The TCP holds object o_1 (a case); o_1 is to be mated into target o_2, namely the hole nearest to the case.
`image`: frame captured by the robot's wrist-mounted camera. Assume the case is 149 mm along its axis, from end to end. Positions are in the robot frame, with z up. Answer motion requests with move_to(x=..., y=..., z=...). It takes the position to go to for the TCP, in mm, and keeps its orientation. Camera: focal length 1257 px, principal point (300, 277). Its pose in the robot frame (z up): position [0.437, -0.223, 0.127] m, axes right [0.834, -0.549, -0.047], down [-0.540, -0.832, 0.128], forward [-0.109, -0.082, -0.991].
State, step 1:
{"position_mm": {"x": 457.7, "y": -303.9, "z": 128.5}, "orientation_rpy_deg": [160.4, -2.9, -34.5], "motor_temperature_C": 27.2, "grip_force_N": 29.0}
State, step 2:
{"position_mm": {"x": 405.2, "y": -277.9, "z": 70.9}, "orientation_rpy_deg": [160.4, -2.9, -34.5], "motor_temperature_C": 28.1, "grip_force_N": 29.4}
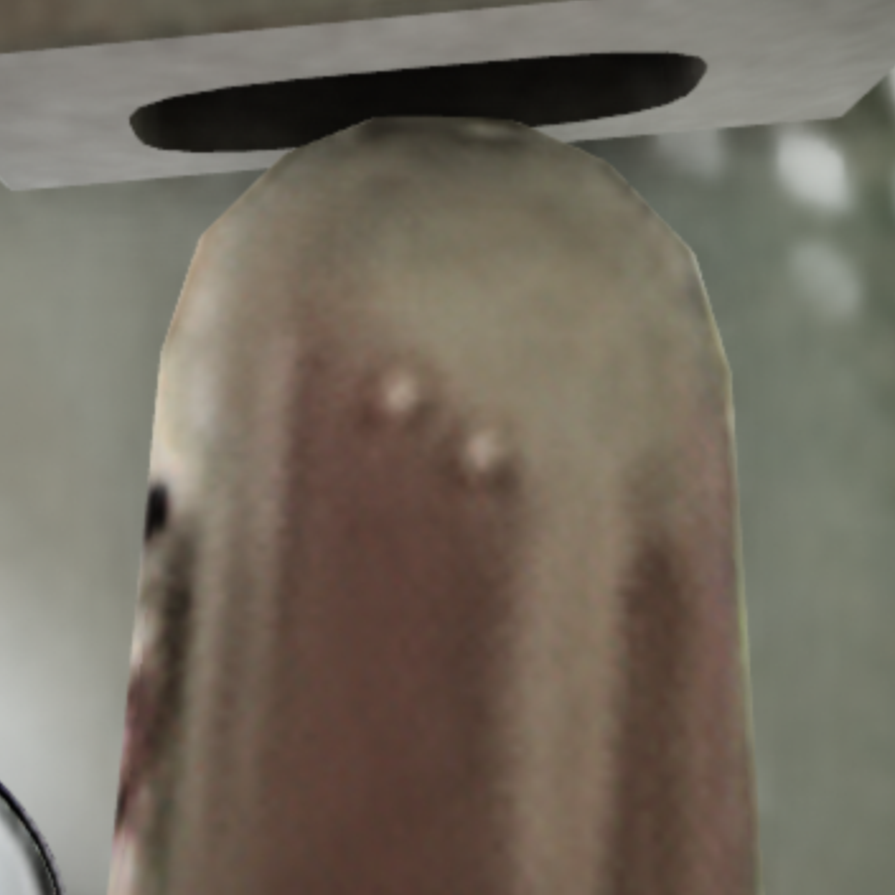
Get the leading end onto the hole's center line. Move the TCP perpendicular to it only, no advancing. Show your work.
Now at {"x": 405.2, "y": -277.9, "z": 70.9}
Move by {"x": -1.6, "y": 0.8, "z": -0.2}
x: 405.2 - 1.6 = 403.6
y: -277.9 + 0.8 = -277.1
z: 70.9 - 0.2 = 70.7
=> move_to(x=403.6, y=-277.1, z=70.7)

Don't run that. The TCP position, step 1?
{"x": 457.7, "y": -303.9, "z": 128.5}
